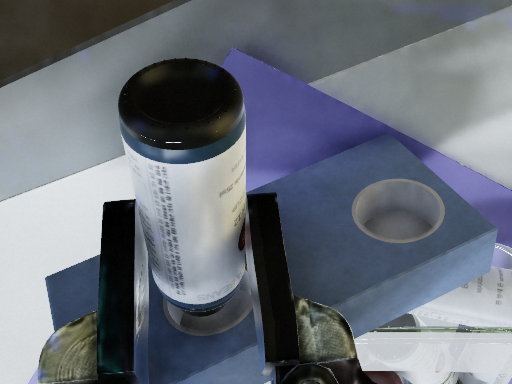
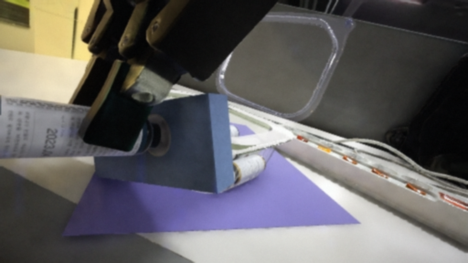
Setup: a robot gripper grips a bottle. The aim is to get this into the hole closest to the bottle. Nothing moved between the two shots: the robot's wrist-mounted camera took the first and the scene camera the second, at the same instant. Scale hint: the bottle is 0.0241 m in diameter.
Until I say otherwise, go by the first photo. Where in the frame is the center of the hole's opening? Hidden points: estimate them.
(210, 293)
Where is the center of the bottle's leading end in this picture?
(201, 290)
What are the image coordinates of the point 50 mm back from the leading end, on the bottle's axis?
(188, 167)
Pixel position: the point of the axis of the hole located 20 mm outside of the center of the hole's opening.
(193, 247)
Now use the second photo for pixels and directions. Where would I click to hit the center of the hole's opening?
(155, 135)
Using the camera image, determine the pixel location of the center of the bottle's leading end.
(153, 135)
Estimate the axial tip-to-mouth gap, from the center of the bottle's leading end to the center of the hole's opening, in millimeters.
3.0 mm
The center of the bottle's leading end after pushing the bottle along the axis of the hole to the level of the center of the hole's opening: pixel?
(157, 134)
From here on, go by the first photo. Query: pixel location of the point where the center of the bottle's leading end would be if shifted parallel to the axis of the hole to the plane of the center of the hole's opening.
(204, 297)
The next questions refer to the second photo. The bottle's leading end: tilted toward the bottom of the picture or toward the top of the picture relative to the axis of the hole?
down
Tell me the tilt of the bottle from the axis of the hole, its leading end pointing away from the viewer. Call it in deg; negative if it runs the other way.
-6.5
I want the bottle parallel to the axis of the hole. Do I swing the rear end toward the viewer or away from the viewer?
toward
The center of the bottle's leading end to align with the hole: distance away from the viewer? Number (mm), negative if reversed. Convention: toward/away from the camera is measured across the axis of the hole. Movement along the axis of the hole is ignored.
+1.9
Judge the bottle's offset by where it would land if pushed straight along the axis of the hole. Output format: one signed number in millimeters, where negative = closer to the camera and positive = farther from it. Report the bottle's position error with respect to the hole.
-1.9
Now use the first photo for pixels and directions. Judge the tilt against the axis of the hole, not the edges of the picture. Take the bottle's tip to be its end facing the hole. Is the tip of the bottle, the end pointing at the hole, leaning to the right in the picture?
No
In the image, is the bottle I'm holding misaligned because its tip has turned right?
No
